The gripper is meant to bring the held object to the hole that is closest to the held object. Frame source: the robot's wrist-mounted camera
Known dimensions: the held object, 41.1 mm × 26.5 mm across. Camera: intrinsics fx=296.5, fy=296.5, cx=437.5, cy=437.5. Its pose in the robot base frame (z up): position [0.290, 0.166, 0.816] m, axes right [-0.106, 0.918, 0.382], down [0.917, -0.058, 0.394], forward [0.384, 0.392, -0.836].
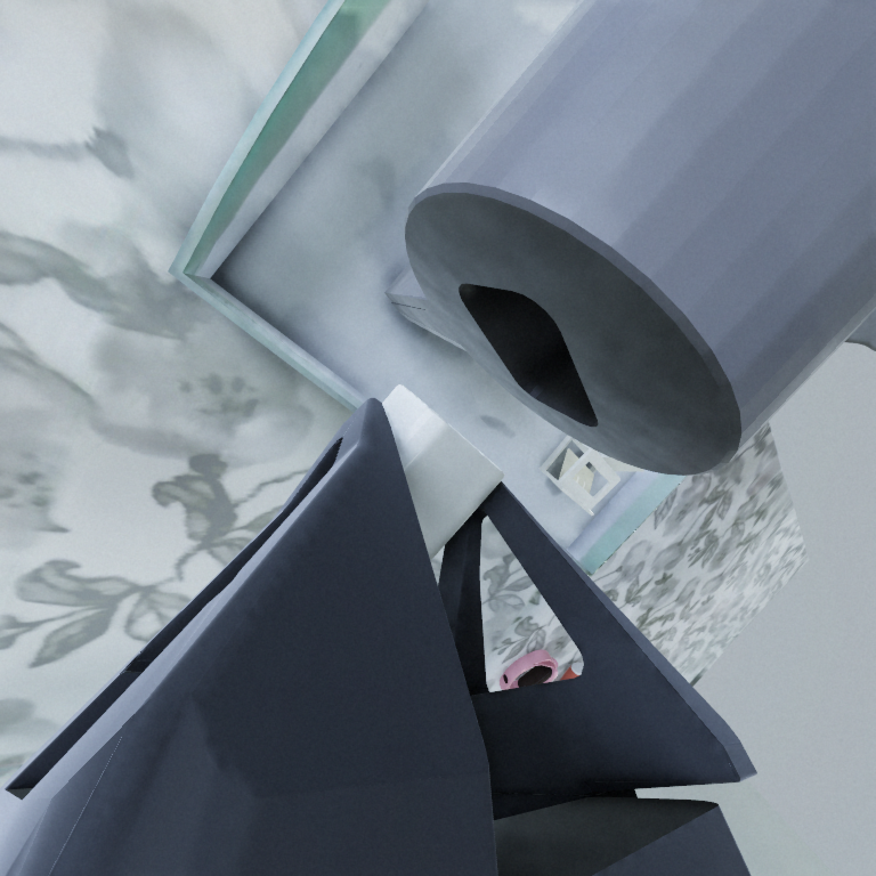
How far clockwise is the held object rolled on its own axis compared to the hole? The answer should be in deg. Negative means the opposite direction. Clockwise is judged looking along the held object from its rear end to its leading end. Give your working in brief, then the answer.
Across its leading end, its midline runs from [410, 391] to [488, 459]
Matched to the hole, that would run from [412, 392] to [486, 458]
So it's rolled about 3° counterclockwise
Answer: -3
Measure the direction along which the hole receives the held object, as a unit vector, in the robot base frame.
[-0.78, 0.63, 0.00]
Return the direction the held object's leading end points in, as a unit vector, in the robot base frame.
[-0.78, 0.62, -0.01]
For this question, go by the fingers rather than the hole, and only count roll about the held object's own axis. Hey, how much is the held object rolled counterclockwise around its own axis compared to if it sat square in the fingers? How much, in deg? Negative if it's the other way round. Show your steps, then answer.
Across its leading end, its midline runs from [410, 391] to [488, 459]
Square in the fingers, that would run from [406, 387] to [493, 463]
So it's rolled about 9° clockwise
Answer: -9
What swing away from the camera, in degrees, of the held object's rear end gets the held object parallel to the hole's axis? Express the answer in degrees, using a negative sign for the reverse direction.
0
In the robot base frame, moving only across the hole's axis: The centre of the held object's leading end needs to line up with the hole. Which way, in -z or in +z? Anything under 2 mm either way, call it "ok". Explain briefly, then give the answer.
Move right ≈ 3.0 mm, along [0.51, 0.63, 0.58]
Move away from the camera ≈ -22.5 mm, along [0.37, 0.45, -0.81]
z: 3.0 × 0.58 + -22.5 × -0.81 = 20.0 mm
Answer: +z
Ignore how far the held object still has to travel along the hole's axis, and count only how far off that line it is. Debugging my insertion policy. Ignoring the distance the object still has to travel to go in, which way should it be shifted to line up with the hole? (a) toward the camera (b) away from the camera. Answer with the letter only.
a
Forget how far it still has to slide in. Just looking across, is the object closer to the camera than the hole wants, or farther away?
farther away
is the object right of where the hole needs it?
no
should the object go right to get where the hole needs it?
yes
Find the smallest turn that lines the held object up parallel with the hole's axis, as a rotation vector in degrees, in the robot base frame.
[1, 1, -1]
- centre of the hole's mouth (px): [530, 362]
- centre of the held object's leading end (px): [455, 430]
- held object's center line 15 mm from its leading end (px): [423, 467]
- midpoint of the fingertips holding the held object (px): [424, 447]
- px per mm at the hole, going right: 4.4
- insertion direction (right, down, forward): [0.66, -0.75, -0.05]
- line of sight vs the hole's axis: 71°
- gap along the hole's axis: 22.6 mm
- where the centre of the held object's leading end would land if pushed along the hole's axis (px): [504, 374]
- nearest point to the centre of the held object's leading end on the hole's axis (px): [464, 437]
